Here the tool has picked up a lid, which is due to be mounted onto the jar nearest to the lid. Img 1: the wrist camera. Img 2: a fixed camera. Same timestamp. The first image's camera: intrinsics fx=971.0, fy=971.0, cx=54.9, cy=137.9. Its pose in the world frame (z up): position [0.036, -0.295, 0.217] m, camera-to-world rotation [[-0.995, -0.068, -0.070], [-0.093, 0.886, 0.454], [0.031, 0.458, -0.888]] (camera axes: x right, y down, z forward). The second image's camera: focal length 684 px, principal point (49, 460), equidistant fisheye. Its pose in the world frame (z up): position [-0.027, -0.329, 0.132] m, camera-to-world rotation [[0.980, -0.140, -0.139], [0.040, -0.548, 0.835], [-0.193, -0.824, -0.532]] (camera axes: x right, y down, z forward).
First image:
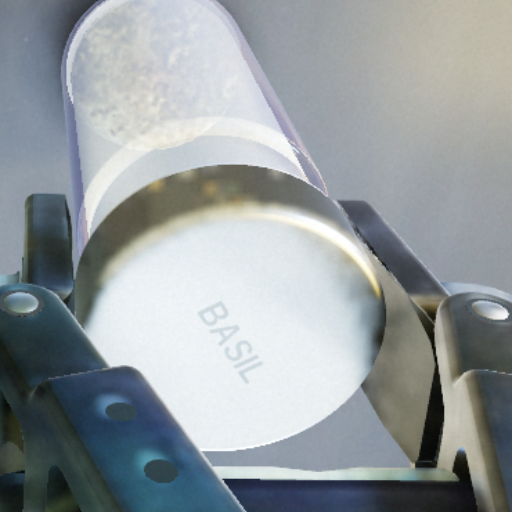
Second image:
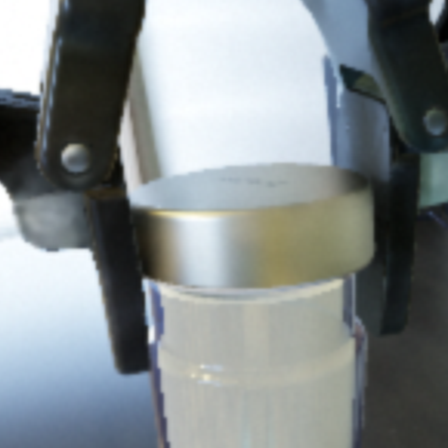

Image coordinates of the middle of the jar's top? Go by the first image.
(205, 238)
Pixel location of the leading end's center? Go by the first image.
(216, 284)
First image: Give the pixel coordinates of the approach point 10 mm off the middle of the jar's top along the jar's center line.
(215, 272)
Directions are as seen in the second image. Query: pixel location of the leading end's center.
(254, 254)
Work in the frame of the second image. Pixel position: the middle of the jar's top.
(254, 324)
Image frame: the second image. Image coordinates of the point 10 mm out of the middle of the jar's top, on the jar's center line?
(250, 276)
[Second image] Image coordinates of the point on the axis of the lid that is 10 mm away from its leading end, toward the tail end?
(248, 202)
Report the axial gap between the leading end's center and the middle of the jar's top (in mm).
14.7
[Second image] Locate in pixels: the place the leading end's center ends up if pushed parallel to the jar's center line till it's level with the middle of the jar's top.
(259, 325)
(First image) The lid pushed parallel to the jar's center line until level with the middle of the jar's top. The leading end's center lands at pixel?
(200, 233)
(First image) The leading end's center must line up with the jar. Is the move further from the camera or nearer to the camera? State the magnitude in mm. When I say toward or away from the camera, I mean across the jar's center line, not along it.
1.1 mm further
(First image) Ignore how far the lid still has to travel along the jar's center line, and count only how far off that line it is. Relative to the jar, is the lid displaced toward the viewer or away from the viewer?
Toward the viewer
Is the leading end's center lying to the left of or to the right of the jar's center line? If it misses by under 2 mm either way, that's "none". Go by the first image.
none
